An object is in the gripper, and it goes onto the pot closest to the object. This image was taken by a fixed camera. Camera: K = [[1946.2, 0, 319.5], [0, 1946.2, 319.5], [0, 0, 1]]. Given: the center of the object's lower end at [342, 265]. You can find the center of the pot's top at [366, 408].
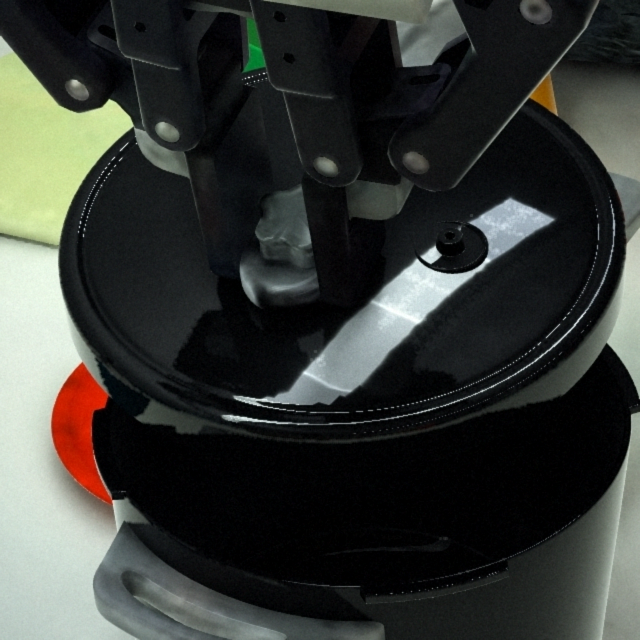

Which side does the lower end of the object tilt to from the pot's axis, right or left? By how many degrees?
Right, 2°

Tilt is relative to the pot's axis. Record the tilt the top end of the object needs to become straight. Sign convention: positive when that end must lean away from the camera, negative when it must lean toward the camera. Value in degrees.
10°

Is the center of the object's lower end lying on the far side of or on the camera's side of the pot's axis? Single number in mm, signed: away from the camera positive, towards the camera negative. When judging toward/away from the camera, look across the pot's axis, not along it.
25

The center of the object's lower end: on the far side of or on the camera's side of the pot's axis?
Far side
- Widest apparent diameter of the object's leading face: 559 px
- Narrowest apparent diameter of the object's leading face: 384 px
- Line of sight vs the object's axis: 47°
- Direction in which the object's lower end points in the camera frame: [0.05, 0.71, 0.70]
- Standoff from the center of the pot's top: 20 mm
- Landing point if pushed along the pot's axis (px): [344, 340]
